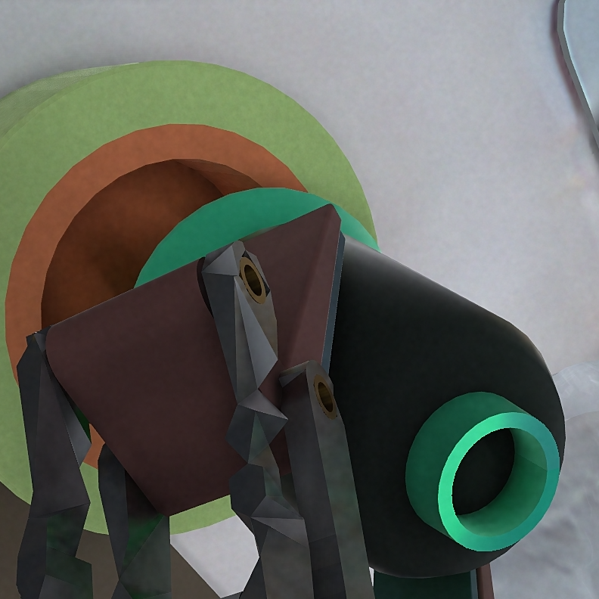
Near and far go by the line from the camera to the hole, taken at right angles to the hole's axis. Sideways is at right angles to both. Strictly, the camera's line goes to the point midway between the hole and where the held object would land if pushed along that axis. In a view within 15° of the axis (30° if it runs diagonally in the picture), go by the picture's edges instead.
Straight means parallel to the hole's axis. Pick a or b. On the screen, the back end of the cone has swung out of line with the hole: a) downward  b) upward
a
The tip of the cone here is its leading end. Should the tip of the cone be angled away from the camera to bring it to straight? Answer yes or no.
no
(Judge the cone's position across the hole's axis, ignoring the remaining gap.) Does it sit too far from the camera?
Yes.
